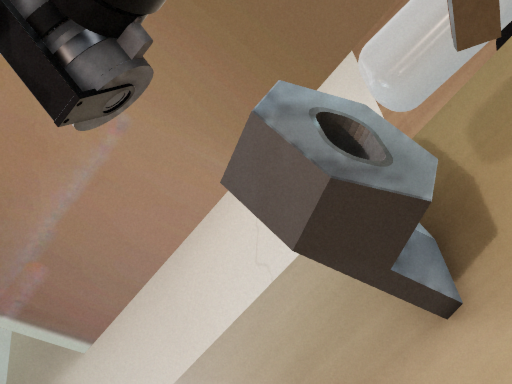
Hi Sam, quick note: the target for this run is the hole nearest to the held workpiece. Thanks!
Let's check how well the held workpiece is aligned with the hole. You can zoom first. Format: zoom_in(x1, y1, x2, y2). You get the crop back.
zoom_in(222, 0, 512, 290)
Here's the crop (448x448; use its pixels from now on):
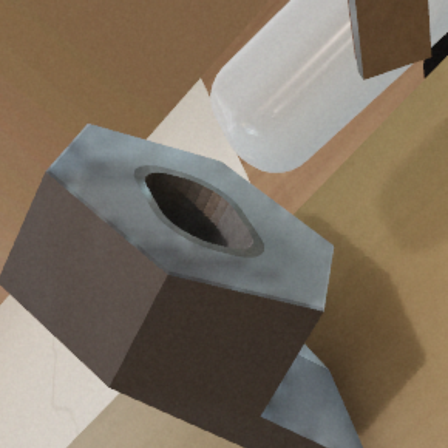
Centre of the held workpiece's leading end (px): [233, 142]
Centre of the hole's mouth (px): [198, 209]
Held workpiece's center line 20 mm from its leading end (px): [291, 88]
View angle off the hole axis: 69 degrees
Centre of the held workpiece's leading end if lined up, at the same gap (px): [233, 142]
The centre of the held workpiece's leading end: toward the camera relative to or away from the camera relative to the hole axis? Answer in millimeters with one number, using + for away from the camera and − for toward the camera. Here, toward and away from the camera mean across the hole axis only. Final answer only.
-0.1
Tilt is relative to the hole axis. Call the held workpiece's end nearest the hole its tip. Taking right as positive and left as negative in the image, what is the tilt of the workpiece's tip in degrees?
-19°
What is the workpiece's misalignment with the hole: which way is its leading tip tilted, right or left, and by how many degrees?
Left, 19 degrees
